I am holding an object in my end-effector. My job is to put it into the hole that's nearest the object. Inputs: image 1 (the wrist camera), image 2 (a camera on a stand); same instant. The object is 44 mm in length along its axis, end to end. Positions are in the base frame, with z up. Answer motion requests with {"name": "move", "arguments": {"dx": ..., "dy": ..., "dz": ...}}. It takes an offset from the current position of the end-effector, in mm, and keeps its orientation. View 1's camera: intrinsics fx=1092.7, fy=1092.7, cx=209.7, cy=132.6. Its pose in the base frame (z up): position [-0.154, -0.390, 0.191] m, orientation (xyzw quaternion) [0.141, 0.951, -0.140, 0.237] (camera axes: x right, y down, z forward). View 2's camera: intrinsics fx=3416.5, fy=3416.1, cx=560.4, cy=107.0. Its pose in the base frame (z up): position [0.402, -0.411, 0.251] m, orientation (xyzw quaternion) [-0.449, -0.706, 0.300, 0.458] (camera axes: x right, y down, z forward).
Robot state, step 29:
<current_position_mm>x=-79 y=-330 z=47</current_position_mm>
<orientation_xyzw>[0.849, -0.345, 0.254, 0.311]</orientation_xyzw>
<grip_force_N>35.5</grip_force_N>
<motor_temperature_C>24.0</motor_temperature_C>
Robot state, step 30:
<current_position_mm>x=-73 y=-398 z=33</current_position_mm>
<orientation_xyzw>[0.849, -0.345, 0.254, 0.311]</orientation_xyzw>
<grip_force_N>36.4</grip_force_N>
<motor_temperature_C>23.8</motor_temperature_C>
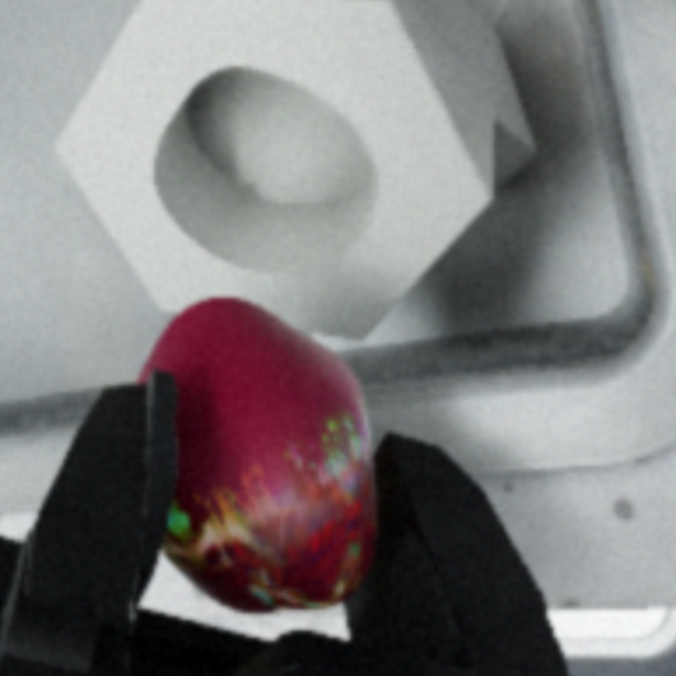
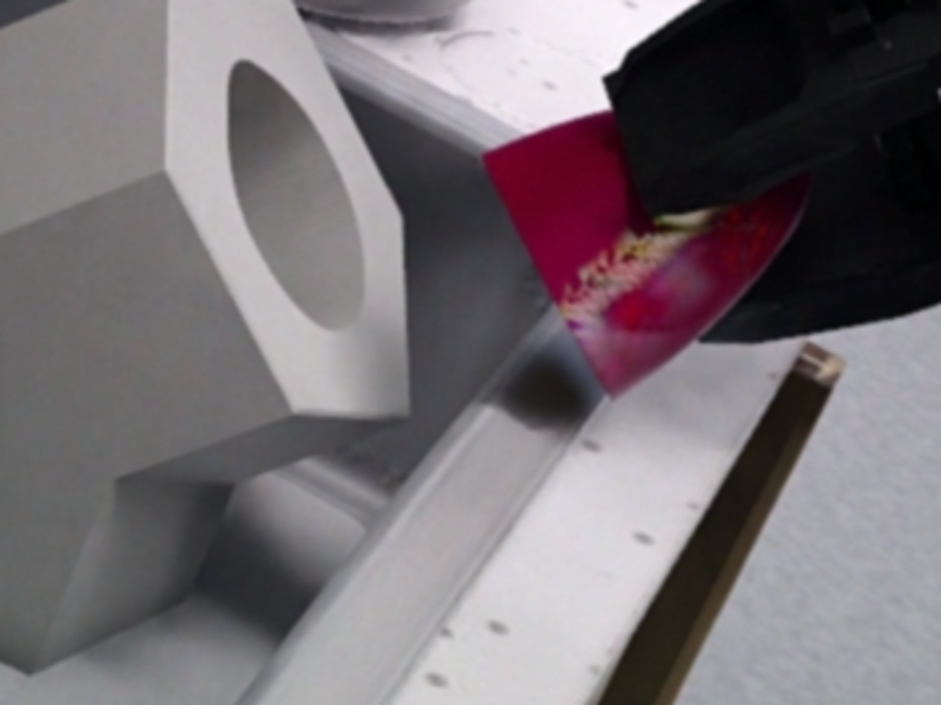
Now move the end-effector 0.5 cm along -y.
{"name": "move", "arguments": {"dx": 0, "dy": -5, "dz": 0}}

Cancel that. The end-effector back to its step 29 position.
{"name": "move", "arguments": {"dx": -6, "dy": 68, "dz": 14}}

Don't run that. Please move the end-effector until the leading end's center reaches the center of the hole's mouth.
{"name": "move", "arguments": {"dx": -9, "dy": -41, "dz": -10}}
